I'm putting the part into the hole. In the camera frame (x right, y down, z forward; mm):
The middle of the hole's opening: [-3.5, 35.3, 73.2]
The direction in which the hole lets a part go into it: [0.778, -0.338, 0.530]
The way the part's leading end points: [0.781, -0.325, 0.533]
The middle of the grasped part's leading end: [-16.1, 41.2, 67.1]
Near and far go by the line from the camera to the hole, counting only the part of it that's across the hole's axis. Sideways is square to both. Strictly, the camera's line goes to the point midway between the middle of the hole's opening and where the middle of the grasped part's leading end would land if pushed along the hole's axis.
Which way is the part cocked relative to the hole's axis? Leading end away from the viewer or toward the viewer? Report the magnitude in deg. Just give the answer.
Away, 0.5°
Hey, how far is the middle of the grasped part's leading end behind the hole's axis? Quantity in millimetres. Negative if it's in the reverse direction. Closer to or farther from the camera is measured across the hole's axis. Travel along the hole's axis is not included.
2.2
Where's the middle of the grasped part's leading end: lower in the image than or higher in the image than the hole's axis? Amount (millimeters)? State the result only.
Higher, 0.6 mm
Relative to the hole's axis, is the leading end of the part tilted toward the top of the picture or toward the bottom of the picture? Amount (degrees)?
Down, 0.6°
